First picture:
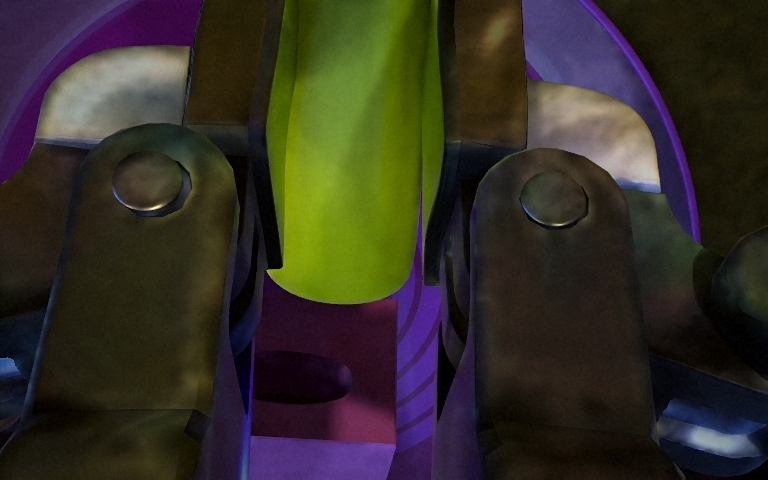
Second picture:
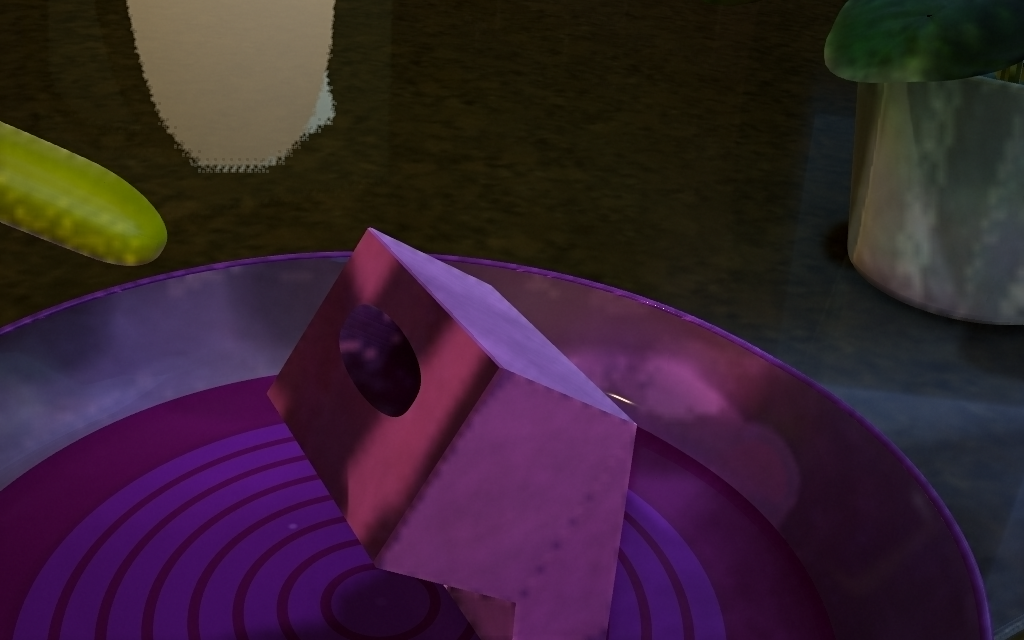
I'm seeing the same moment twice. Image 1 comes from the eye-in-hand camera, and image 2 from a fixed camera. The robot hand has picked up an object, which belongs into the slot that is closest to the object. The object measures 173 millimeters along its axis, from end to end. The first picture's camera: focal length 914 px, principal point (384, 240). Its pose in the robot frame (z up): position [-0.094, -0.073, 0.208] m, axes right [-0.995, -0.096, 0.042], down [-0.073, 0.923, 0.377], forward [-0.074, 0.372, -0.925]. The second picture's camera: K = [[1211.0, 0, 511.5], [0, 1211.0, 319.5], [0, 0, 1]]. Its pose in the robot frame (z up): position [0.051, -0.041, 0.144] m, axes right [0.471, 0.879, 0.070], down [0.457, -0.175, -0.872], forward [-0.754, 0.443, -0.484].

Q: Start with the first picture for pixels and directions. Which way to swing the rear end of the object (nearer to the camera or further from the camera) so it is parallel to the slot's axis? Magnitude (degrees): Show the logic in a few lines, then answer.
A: If it were straight, the object would be seen about 32° from end-on
It's seen about 32° from end-on
Its rear end leans 32 - 32 = 0°
Final answer: 0°

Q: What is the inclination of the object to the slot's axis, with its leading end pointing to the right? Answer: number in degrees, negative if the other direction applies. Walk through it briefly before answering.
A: Leading end at (335, 295)
50 mm back along its center line: (356, 75)
If it were straight, that would be at (360, 76)
The difference has a component of 3.9 px to the left
At about 8.35 px/mm, that's 3.9 / 8.35 = 0.5 mm
Its rear end leans asin(0.5 / 50) = 1° that way, so its leading end points to the right
Final answer: 1

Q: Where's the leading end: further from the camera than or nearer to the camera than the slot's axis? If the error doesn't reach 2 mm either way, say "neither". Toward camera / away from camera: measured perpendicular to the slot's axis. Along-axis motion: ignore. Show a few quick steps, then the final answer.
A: The first picture: leading end at (335, 295), slot at (287, 376)
The second picture: leading end at (160, 235), slot at (378, 358)
Let g be the gap along the axis, d the offset away from the first picture's camera, and s the offset to the right in the first picture
s ≈ 7.4 mm
In the first picture it looks 13.4 mm out along the axis: 0.45 g + 0.89 d - 0.04 s = 13.4
In the second picture it looks 32.9 mm out along the axis: 0.83 g + 0.17 d + 0.54 s = 32.9
Solving: g = 35.3 mm, d = -2.5 mm
Final answer: Nearer
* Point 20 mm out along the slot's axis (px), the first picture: (289, 326)
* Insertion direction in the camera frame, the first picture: [-0.10, 0.57, 0.81]
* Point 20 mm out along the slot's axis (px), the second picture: (265, 314)
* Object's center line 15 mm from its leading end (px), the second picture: (54, 192)
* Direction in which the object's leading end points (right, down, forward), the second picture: [0.70, 0.32, 0.64]
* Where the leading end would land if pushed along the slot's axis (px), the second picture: (367, 321)
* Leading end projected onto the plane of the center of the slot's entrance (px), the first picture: (324, 390)
